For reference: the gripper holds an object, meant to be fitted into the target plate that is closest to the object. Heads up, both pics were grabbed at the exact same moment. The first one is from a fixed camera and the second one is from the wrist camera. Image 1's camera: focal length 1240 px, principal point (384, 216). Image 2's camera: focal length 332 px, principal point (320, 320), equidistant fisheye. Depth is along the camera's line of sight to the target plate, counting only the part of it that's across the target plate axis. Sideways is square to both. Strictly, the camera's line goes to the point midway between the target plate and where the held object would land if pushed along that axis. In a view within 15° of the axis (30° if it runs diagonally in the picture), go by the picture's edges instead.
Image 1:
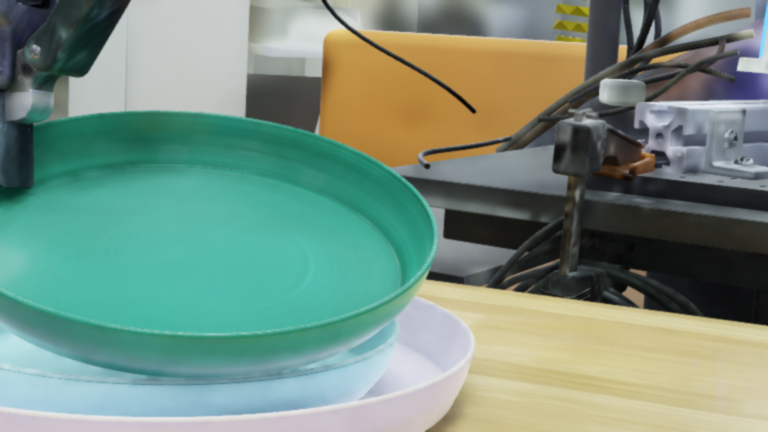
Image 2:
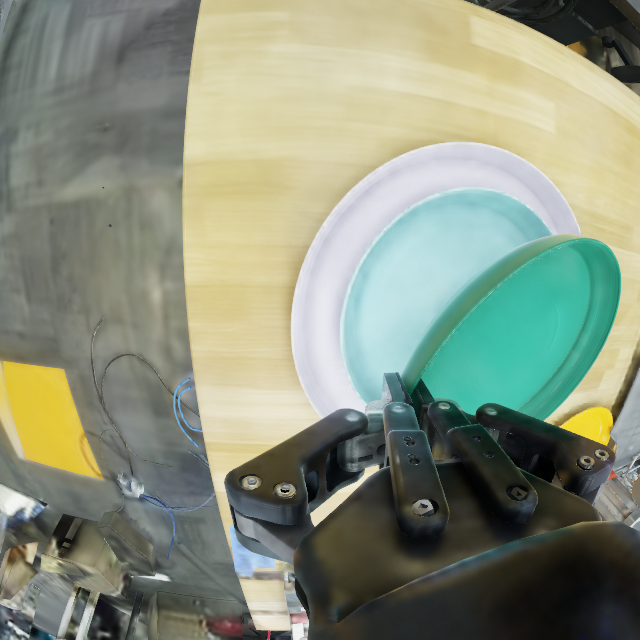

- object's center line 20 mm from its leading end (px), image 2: (525, 376)
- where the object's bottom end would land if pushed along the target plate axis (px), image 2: (488, 340)
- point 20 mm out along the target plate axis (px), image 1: (167, 263)
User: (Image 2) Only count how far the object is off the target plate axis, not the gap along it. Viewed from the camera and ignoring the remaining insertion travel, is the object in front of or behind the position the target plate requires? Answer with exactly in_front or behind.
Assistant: behind
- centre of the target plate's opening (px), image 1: (166, 313)
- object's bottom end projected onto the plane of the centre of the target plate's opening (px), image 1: (187, 324)
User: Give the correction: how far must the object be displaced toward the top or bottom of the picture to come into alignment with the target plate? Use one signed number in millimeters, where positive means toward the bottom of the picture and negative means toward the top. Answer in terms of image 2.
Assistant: -1.2 mm
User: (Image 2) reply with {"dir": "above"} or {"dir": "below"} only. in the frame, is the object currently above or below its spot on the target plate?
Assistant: {"dir": "below"}
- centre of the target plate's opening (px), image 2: (473, 326)
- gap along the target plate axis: 25.3 mm
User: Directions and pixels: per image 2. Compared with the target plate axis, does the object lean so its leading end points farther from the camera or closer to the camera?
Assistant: closer
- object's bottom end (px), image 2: (507, 356)
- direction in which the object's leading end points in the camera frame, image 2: [-0.24, -0.56, 0.79]
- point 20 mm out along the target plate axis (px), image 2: (488, 338)
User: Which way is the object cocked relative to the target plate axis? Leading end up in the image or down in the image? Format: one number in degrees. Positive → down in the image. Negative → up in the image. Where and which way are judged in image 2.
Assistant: -7
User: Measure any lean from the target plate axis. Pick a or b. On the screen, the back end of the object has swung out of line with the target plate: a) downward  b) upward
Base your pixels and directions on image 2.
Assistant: a
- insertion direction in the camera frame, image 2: [-0.09, -0.35, 0.93]
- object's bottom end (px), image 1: (189, 259)
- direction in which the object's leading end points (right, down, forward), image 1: [-0.12, 0.89, 0.43]
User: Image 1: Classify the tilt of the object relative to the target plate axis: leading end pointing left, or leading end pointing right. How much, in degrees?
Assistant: left, 1°
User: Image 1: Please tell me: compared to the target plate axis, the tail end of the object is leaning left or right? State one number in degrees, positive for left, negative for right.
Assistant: -1
